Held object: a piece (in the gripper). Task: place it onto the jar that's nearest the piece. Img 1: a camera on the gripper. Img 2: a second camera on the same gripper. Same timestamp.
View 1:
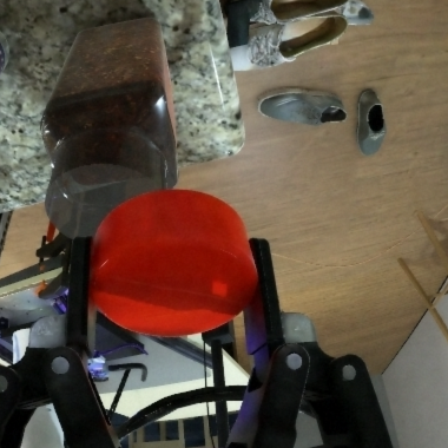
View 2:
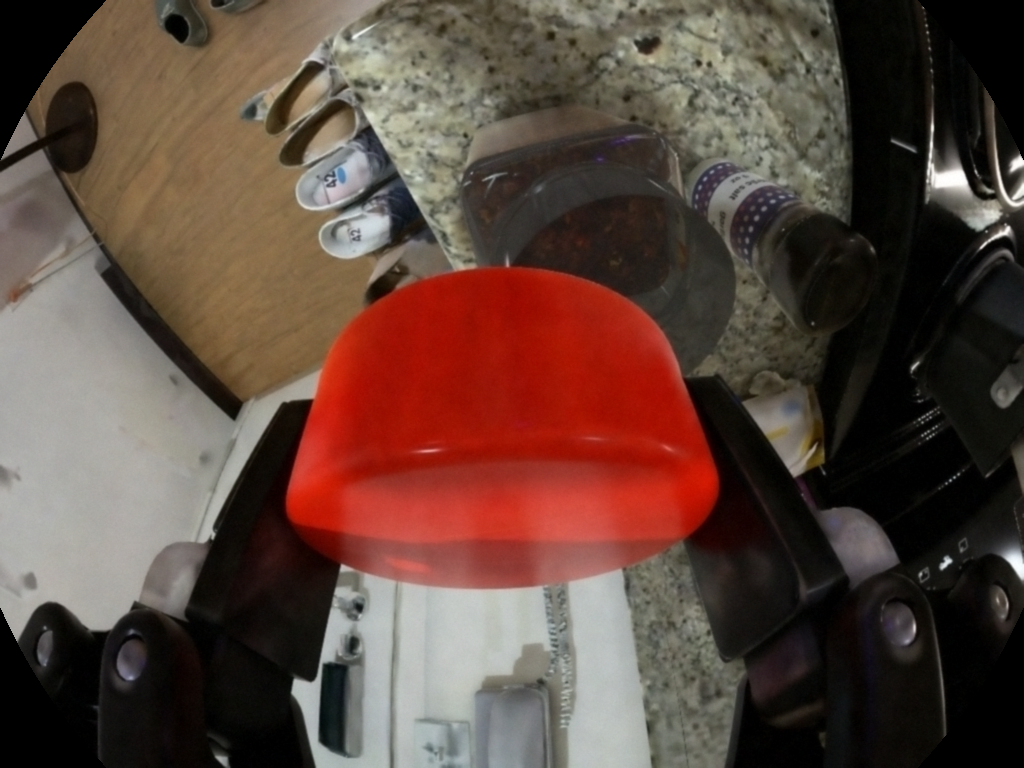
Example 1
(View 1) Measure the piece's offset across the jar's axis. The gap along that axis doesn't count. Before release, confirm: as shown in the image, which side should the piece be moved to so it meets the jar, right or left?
Left

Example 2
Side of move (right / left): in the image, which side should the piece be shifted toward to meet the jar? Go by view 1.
Left

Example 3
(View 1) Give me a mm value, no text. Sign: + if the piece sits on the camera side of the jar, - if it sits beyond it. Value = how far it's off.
3.4

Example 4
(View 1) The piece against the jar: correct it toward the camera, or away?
away

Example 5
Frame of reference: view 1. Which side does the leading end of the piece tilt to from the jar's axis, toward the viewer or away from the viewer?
away
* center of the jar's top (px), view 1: [106, 211]
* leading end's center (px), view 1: [170, 247]
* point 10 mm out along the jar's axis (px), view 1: [104, 230]
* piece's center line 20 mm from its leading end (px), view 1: [174, 291]
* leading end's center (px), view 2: [500, 417]
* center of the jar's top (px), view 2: [624, 319]
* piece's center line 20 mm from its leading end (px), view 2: [506, 540]
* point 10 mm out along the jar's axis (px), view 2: [640, 351]
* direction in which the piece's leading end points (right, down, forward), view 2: [-0.05, -0.76, 0.65]
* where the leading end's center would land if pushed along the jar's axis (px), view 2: [497, 340]
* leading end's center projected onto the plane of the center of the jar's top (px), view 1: [168, 207]
